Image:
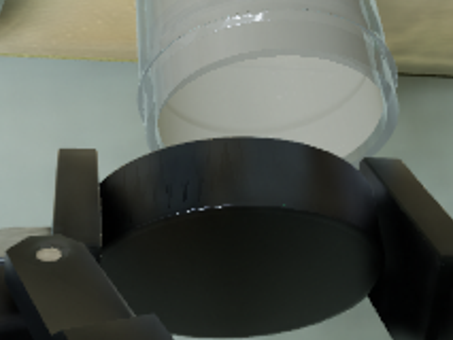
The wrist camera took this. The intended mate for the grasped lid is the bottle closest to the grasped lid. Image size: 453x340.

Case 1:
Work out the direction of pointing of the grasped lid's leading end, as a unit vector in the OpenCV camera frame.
[0.03, -0.78, 0.63]

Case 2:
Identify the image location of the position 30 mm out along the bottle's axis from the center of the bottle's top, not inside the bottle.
(292, 277)

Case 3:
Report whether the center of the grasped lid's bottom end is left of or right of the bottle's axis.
Left

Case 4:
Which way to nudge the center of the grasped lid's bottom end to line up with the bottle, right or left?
Right

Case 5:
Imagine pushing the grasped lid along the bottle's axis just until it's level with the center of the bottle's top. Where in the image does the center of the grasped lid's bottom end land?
(217, 145)

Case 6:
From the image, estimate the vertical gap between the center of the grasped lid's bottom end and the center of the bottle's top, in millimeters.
15.4 mm

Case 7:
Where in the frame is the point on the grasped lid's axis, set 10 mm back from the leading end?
(231, 267)

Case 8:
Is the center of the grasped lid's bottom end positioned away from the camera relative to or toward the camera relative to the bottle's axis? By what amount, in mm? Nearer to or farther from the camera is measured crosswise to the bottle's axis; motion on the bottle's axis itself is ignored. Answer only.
Away, 3.6 mm

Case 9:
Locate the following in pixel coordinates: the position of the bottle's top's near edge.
(261, 48)

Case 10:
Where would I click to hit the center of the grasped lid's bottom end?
(225, 216)
